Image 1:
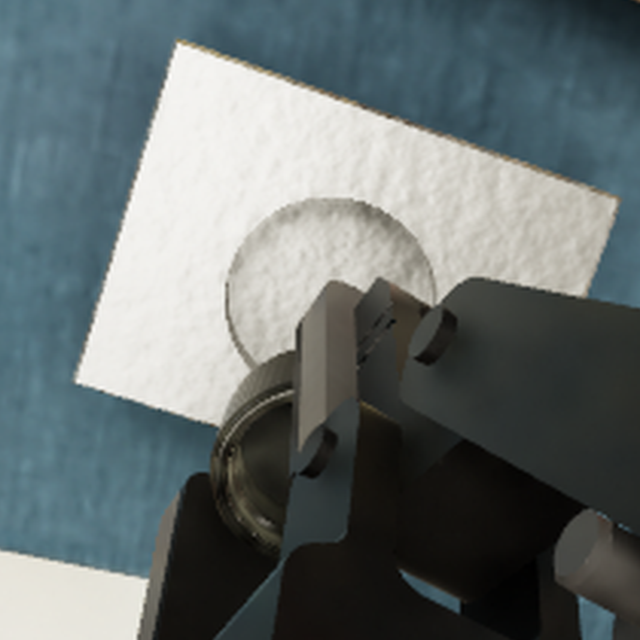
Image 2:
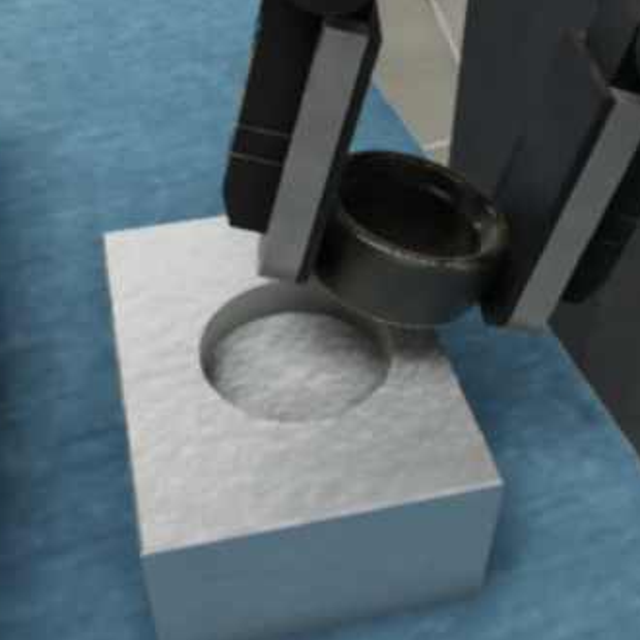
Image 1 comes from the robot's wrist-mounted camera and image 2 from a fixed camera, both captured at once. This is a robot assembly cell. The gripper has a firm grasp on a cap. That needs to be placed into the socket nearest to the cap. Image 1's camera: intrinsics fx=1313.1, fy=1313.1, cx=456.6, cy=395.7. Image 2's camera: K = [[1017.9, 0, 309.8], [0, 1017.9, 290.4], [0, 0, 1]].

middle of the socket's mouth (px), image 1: (331, 303)
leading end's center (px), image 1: (327, 432)
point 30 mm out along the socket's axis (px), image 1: (335, 347)
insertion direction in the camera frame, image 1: [-0.10, -0.23, 0.97]
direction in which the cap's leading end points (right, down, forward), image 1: [-0.04, -0.48, 0.88]
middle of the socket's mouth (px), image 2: (296, 346)
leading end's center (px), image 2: (390, 269)
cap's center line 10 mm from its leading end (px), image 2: (411, 214)
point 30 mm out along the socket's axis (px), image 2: (293, 183)
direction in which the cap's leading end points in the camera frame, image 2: [-0.25, 0.76, 0.60]
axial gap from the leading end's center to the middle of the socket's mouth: 8.3 mm
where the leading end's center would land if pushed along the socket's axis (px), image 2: (387, 310)
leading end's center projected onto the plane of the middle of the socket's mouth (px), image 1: (326, 417)
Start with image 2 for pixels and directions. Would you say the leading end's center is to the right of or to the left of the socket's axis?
right
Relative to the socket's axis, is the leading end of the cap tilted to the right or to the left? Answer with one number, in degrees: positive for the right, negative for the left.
-14
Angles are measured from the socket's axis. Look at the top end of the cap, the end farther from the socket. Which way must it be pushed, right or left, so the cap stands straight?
Left
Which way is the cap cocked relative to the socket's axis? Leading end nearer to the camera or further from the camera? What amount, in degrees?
6° nearer
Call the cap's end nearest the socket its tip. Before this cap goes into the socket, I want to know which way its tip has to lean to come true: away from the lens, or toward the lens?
Away from the lens
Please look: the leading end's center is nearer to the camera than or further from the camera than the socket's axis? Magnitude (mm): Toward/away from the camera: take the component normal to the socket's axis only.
8.1 mm further
